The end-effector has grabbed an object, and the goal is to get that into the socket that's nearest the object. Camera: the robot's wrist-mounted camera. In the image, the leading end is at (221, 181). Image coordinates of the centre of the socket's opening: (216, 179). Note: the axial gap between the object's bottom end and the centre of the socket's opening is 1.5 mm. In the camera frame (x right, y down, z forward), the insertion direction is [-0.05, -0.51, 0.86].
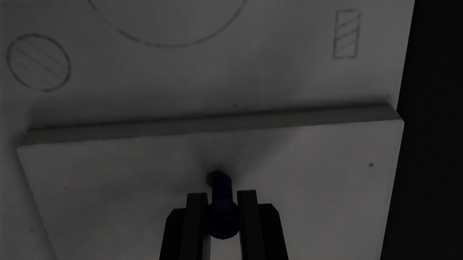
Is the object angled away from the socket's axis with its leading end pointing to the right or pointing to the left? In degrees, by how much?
Right, 0.9°
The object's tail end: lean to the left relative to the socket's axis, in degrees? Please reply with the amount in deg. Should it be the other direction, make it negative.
0.9
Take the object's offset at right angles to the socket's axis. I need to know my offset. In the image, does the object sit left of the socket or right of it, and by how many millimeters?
Right of it, 2 mm
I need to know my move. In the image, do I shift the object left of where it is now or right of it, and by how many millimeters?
Left of it, 2 mm
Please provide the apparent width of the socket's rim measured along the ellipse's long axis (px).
22 px
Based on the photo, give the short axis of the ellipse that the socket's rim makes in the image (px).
17 px
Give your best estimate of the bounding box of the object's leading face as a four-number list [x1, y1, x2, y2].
[212, 172, 231, 189]
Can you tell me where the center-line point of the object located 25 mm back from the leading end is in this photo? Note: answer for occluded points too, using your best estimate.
(223, 221)
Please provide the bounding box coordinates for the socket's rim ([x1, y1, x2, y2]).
[205, 171, 227, 188]
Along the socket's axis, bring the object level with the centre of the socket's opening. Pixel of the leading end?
(221, 178)
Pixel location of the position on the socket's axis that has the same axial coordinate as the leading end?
(216, 182)
